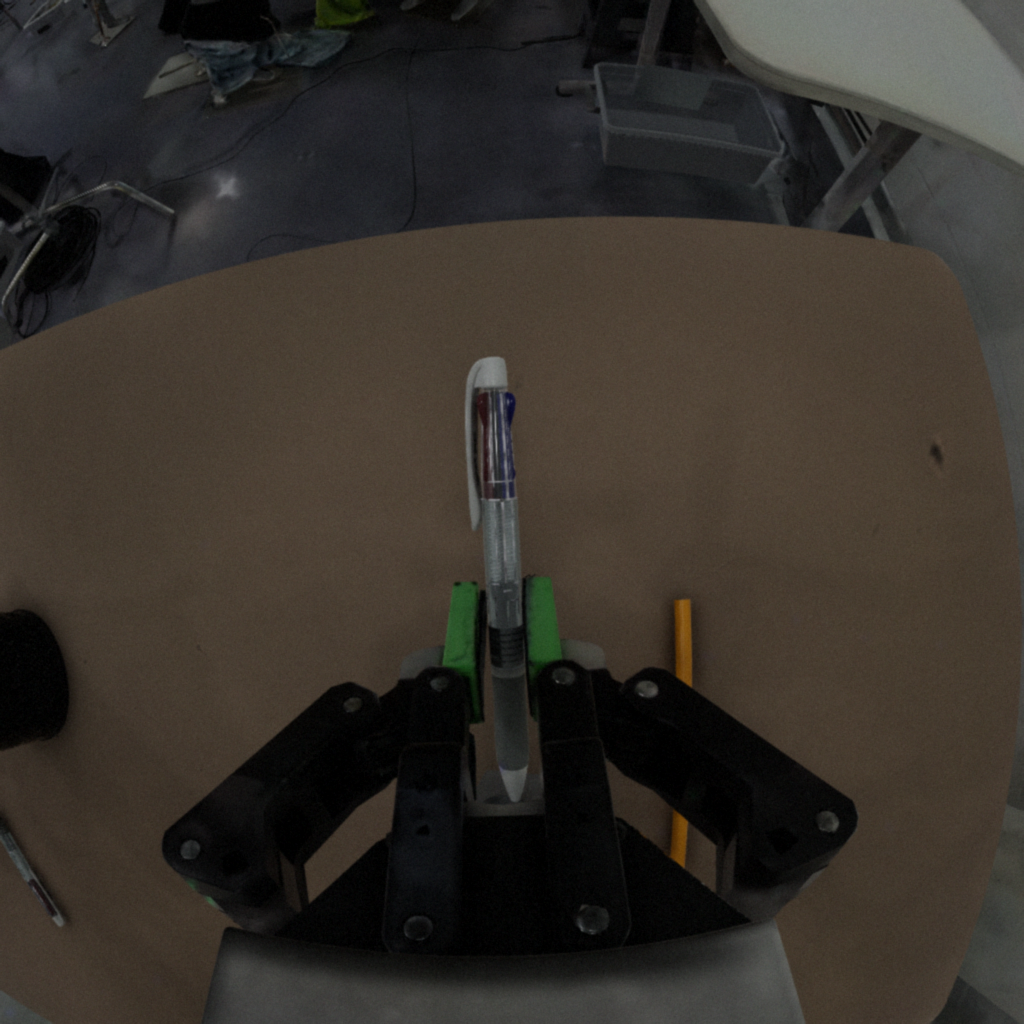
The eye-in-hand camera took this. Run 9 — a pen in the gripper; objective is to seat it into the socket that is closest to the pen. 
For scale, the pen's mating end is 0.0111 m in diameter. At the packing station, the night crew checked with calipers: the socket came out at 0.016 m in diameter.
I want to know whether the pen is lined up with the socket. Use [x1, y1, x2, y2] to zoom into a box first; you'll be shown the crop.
[430, 700, 600, 870]
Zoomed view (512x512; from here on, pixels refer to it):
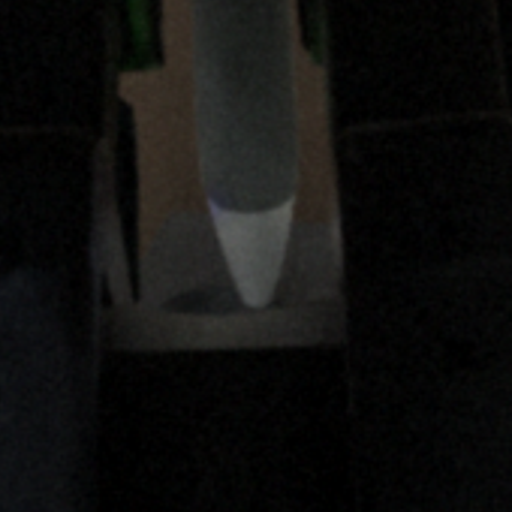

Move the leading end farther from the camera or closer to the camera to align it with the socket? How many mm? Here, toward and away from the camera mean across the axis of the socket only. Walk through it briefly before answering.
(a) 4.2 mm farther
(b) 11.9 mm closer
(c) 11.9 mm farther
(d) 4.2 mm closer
Leading end at (257, 299), socket at (217, 326)
Gap along the axis ≈ 0.4 mm
Pushed straight in, it lands at (257, 301)
Its miss has a component of 21.4 px farther from the camera
Scale that way ≈ 5.11 px/mm
Offset = 21.4 / 5.11 = 4.2 mm
Answer: d

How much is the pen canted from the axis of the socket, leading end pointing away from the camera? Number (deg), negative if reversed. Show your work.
If it were straight, the pen would be seen about 53° from end-on
It's seen about 52° from end-on
Its tail end leans 53 - 52 = 1° closer to the camera, so its leading end points farther from the camera
Answer: 1

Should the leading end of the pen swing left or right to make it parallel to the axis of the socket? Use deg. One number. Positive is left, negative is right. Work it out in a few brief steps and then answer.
Leading end at (257, 299)
30 mm back along its center line: (244, 83)
If it were straight, that would be at (242, 80)
The difference has a component of 1.7 px right
At about 9.41 px/mm, that's 1.7 / 9.41 = 0.2 mm
Its tail end leans asin(0.2 / 30) = 0° that way
Answer: 0

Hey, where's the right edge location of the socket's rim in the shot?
(288, 321)

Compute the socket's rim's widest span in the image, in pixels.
142 px

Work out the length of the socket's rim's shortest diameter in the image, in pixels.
83 px

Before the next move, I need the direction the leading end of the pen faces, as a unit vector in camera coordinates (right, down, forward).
[0.05, 0.99, 0.12]
